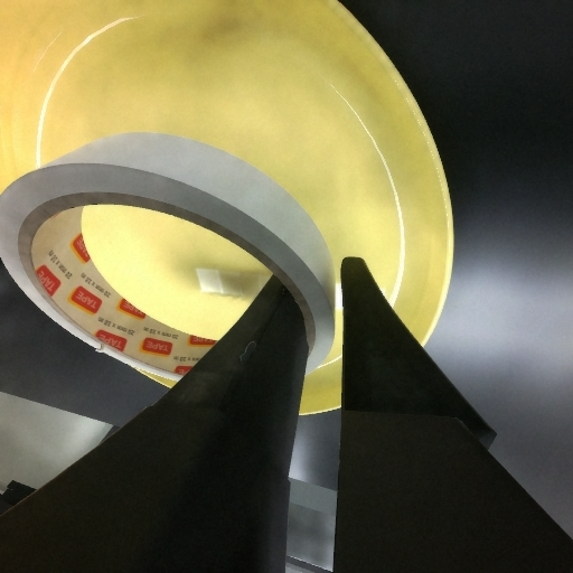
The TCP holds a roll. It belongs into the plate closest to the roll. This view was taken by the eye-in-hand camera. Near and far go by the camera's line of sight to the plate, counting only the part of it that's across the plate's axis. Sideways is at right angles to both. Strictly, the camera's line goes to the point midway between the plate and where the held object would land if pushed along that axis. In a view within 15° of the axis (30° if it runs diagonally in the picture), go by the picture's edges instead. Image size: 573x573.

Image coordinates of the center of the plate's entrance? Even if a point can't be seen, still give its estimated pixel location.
x=193, y=284
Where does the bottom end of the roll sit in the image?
x=200, y=282
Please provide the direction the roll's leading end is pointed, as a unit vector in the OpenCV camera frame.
[0.14, -0.71, 0.69]
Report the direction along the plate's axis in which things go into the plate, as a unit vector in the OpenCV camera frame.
[0.25, -0.56, 0.79]
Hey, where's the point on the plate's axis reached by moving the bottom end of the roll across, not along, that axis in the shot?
x=178, y=299
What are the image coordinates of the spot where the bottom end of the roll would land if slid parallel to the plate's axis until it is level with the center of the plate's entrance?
x=214, y=267
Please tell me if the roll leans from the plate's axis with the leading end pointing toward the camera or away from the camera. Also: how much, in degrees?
3° toward
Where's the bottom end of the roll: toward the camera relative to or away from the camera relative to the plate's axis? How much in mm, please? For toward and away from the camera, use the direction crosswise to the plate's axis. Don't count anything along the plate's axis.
14.9 mm toward
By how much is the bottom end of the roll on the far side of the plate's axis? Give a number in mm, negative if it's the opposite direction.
-14.9
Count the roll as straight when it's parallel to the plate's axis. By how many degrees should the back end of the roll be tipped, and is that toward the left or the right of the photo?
12°, toward the left.
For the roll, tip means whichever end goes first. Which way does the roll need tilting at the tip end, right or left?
Right
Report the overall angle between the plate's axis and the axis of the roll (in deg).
12
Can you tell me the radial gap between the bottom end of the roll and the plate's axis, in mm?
15.0
